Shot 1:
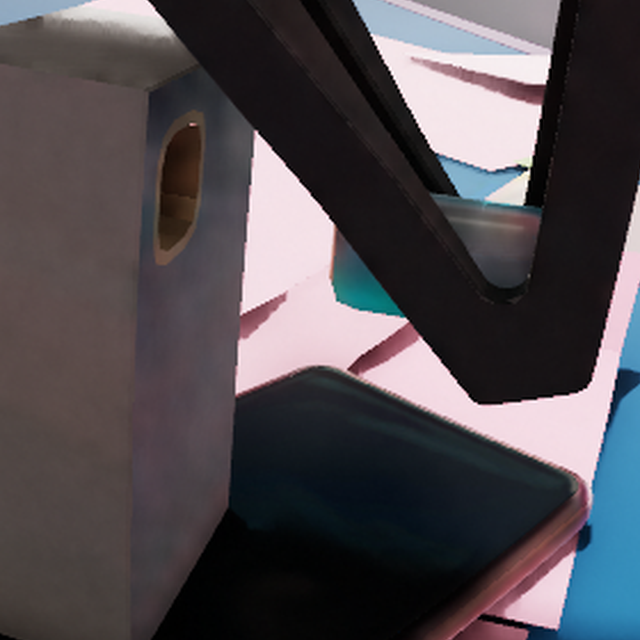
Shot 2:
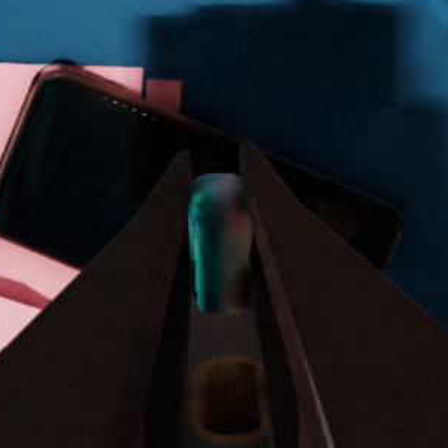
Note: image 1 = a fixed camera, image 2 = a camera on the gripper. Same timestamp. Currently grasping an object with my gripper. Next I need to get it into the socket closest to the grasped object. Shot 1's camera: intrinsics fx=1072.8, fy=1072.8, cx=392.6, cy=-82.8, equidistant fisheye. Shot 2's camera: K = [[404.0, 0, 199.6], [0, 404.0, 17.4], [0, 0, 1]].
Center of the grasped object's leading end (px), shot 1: (337, 242)
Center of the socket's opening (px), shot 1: (180, 186)
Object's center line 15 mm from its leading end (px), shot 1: (453, 260)
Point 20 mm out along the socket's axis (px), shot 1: (328, 212)
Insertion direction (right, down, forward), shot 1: [-0.98, -0.11, 0.15]
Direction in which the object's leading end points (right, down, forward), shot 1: [-0.97, -0.10, 0.20]
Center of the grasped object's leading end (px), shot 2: (223, 296)
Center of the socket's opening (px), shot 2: (230, 395)
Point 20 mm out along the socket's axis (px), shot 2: (223, 315)
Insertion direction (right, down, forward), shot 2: [0.09, 0.99, 0.09]
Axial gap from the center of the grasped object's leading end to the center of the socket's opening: 22 mm
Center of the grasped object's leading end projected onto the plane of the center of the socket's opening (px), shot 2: (231, 379)
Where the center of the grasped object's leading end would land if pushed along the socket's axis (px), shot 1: (177, 213)

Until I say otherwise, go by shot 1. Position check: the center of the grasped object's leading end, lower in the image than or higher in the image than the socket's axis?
Lower

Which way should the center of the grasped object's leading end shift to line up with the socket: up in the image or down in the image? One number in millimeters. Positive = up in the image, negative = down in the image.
4

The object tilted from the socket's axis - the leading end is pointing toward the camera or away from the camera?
Away
